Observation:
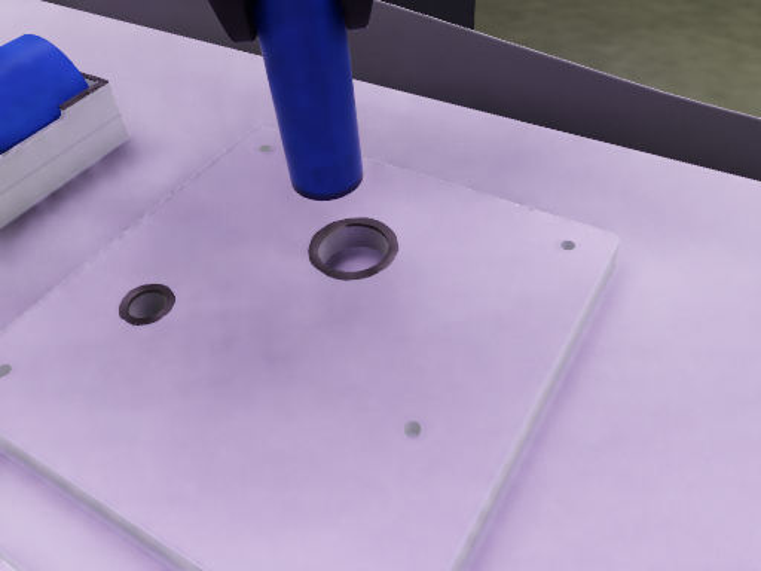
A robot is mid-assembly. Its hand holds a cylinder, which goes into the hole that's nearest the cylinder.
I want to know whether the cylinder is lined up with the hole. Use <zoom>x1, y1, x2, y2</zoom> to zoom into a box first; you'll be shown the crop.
<zoom>140, 0, 590, 450</zoom>
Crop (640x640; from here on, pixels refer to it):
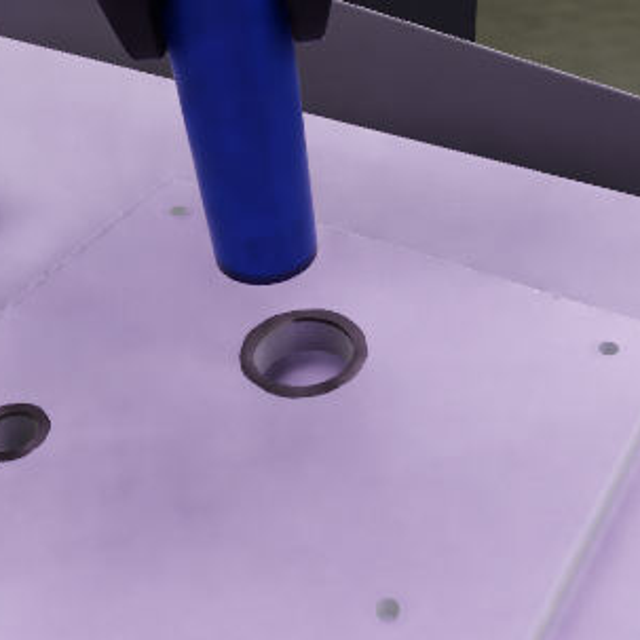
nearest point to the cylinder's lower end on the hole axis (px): [291, 256]

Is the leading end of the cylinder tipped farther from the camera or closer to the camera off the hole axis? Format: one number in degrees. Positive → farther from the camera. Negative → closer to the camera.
3.9

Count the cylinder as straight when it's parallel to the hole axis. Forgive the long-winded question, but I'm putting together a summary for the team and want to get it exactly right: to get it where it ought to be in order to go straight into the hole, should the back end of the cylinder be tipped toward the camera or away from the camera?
Away

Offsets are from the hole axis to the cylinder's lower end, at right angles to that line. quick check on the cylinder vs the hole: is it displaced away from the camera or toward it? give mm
away from the camera, 1.9 mm

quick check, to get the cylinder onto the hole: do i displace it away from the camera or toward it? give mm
toward the camera, 1.9 mm
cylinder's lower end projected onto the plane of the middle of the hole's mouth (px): [280, 345]
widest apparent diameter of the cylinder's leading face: 103 px
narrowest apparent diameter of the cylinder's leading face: 67 px
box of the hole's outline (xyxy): [253, 317, 353, 385]
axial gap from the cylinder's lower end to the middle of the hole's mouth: 19.7 mm
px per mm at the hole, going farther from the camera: 4.0
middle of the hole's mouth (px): [303, 350]
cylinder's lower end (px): [266, 252]

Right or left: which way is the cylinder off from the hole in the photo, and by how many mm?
Left, 3.8 mm

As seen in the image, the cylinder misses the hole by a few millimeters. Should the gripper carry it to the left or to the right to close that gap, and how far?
To the right, 3.8 mm
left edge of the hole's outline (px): [252, 357]
